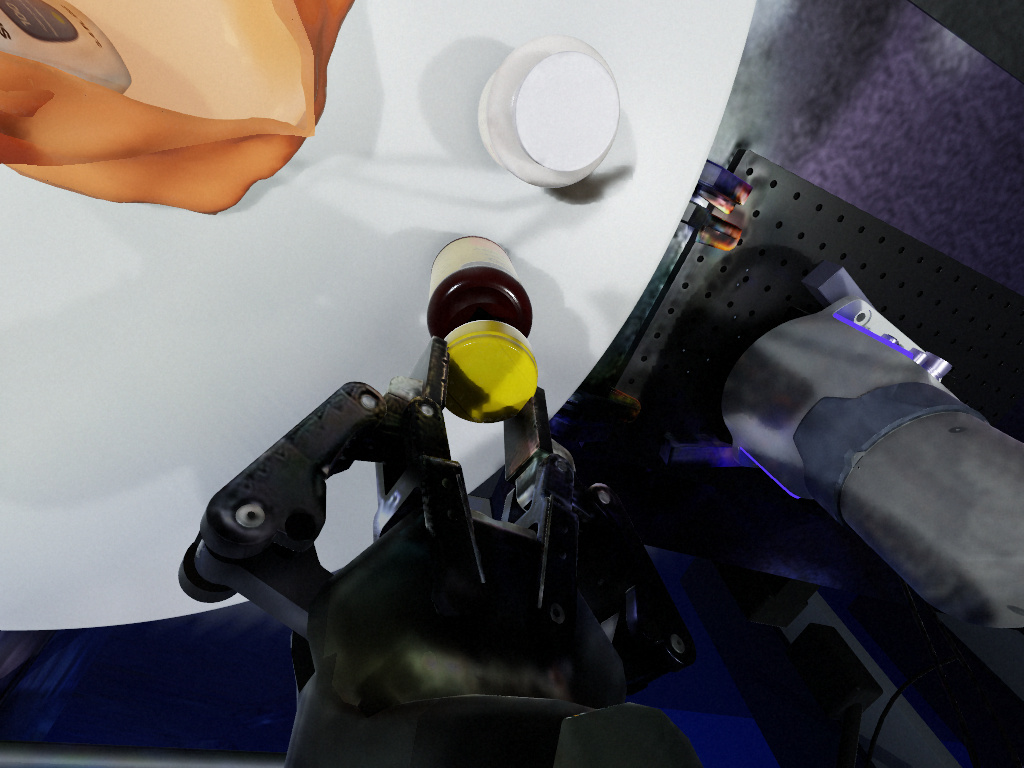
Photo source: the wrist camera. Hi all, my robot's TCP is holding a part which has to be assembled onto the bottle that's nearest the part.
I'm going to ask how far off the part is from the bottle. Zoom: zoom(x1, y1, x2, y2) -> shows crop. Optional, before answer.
zoom(380, 250, 550, 420)
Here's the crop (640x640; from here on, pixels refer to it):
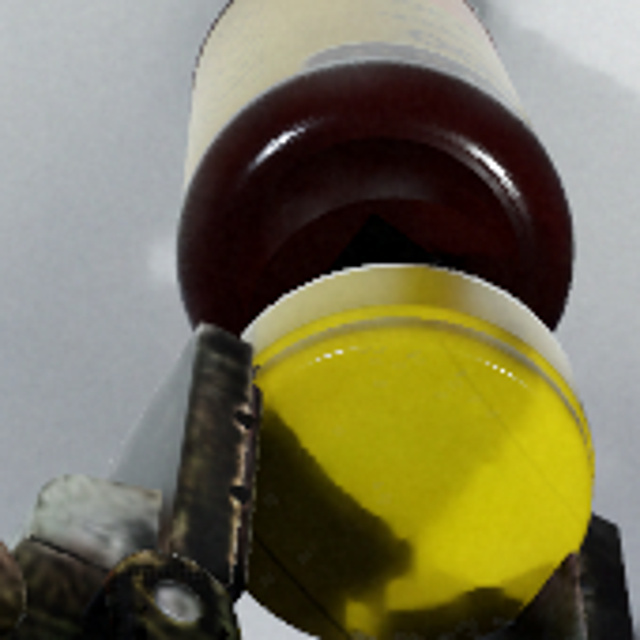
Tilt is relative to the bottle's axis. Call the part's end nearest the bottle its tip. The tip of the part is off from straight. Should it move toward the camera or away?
away
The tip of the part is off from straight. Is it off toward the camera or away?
toward
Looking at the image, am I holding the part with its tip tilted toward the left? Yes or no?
No
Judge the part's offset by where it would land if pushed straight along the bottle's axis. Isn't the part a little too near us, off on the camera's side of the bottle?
No
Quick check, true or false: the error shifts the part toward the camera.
False
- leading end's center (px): (397, 428)
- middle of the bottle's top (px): (391, 337)
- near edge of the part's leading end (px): (367, 265)
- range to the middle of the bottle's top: 21.4 cm
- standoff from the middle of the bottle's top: 12.9 mm
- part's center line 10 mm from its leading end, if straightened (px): (404, 469)
